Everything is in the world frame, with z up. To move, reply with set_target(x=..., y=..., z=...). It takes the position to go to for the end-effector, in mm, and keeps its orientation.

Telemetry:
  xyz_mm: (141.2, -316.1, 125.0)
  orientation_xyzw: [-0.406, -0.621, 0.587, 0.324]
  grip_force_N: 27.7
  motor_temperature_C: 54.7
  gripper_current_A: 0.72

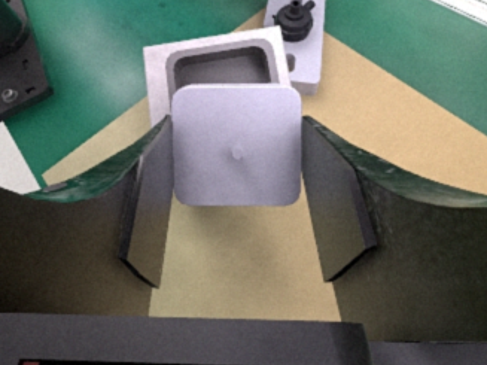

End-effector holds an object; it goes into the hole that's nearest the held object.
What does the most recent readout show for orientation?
[-0.406, -0.621, 0.587, 0.324]
